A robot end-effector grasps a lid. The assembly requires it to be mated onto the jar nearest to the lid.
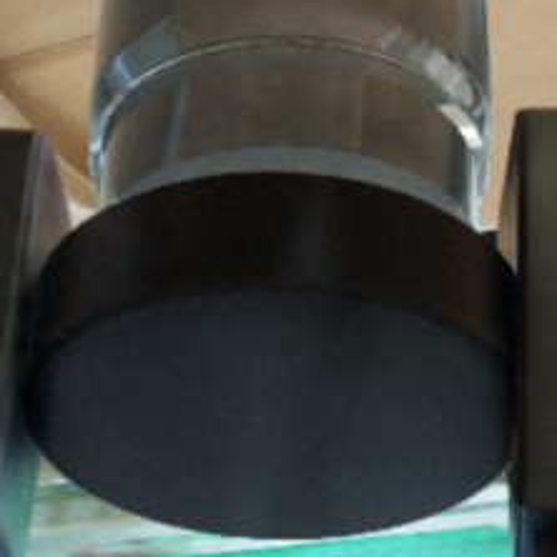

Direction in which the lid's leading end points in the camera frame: [0.01, -0.76, 0.65]
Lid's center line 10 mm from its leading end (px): [276, 420]

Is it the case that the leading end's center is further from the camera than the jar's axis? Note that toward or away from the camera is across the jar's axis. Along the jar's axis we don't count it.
No

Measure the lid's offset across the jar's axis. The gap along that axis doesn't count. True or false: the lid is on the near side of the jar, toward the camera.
True
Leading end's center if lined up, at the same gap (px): [285, 333]

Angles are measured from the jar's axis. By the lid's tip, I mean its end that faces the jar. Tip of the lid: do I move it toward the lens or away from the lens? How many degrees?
Toward the lens, 3°
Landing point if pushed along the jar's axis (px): [282, 244]
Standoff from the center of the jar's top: 8 mm
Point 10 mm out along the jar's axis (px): [284, 354]
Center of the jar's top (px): [287, 258]
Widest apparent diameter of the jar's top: 386 px
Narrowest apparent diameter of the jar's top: 204 px
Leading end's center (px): [280, 320]
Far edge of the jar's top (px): [284, 352]

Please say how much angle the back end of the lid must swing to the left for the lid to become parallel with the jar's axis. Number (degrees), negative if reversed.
0
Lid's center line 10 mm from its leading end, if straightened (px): [277, 423]
